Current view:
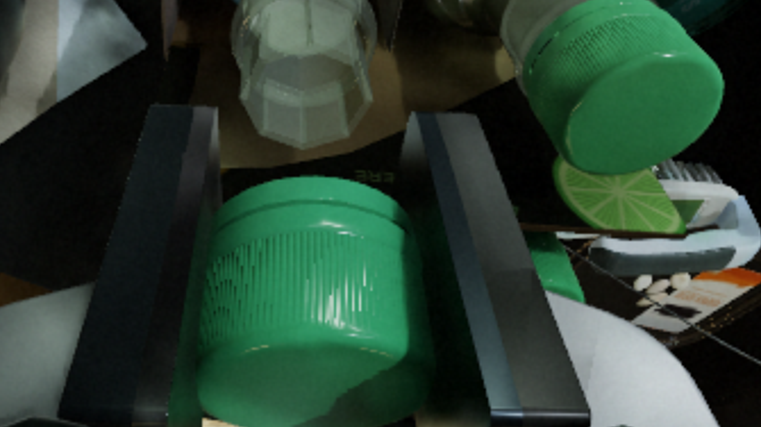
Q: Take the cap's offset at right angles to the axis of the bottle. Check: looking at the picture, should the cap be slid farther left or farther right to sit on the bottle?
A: Farther right
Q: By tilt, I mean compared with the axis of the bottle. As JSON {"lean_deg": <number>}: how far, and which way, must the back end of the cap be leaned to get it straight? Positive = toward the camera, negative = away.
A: {"lean_deg": 4}
